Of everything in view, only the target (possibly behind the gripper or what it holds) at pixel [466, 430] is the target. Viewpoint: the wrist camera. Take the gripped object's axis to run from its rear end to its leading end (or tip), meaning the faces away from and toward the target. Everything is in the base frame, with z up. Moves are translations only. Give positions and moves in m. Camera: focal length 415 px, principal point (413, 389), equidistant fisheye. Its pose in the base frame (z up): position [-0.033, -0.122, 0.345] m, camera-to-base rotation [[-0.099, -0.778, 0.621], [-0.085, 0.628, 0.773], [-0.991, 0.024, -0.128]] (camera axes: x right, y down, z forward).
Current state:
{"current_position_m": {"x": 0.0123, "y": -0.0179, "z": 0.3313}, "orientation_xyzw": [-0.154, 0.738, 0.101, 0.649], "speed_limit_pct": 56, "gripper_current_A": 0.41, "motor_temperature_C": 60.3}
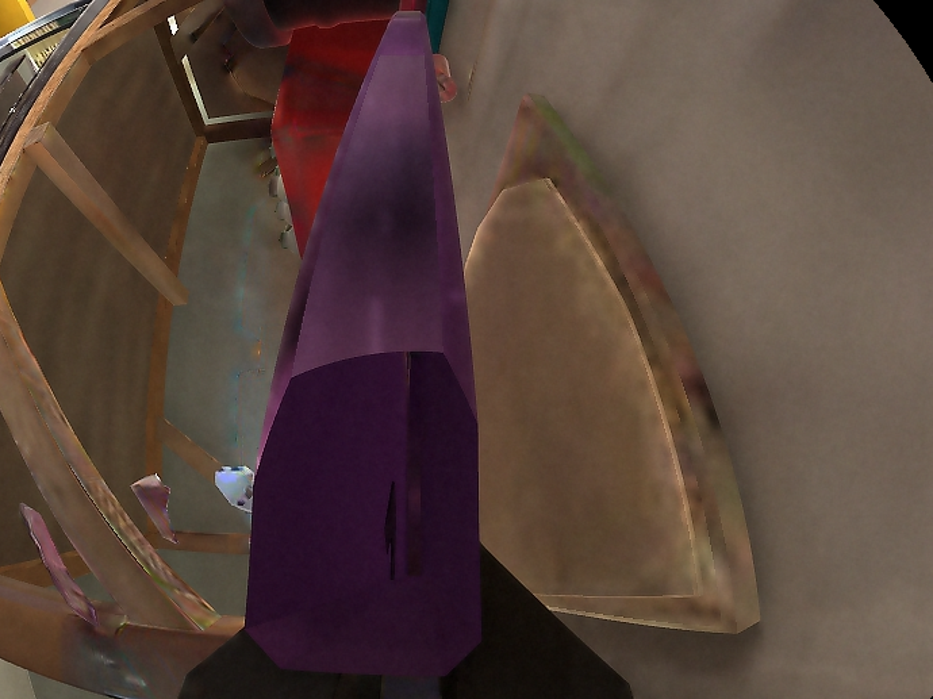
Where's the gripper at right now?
{"x": 0.0123, "y": -0.0179, "z": 0.3313}
